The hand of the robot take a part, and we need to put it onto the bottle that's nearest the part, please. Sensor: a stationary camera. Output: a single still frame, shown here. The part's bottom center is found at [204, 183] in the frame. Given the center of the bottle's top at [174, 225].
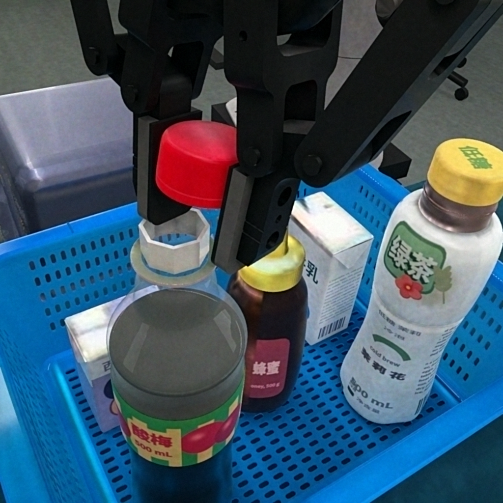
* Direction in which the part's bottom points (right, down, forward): [-0.17, 0.81, 0.57]
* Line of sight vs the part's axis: 62°
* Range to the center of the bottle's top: 20.0 cm
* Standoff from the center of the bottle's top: 25.0 mm
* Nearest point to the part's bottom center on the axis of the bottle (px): [172, 167]
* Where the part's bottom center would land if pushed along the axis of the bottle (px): [203, 242]

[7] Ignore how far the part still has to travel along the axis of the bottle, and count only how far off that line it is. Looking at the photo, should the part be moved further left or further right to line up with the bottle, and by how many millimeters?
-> Further left, 10.2 mm

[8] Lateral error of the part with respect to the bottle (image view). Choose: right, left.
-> Right

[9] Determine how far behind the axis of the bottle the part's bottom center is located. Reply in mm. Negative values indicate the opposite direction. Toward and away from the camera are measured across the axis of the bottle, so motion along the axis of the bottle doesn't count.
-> -9.1

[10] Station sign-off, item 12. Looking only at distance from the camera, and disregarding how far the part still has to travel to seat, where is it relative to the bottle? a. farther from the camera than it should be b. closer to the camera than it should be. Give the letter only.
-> b

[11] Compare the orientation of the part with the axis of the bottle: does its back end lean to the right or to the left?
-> Right

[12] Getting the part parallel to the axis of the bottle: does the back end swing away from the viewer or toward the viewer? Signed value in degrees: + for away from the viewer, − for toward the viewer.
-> -7

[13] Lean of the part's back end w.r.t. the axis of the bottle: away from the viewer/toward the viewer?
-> Away
